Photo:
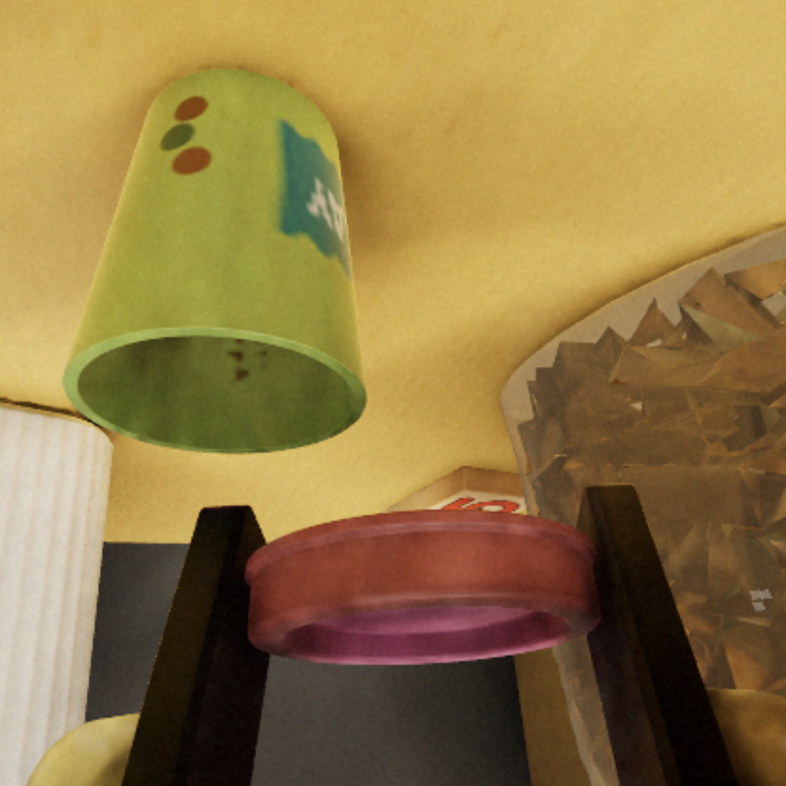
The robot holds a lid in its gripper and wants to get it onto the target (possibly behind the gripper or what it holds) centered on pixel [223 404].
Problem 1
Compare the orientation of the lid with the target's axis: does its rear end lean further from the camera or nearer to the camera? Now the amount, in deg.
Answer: 5 degrees nearer
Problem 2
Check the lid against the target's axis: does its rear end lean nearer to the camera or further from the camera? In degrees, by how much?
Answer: 5 degrees nearer
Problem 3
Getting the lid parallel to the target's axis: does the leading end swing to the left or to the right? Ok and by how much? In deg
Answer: 1 degree left
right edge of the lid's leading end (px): (585, 567)
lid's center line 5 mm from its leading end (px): (423, 605)
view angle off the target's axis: 65 degrees
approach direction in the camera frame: [-0.06, -0.89, 0.45]
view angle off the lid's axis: 75 degrees
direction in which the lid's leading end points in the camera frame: [-0.05, -0.85, 0.52]
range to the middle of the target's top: 10.4 cm
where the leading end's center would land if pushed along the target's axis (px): (411, 401)
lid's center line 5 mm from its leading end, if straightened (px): (424, 605)
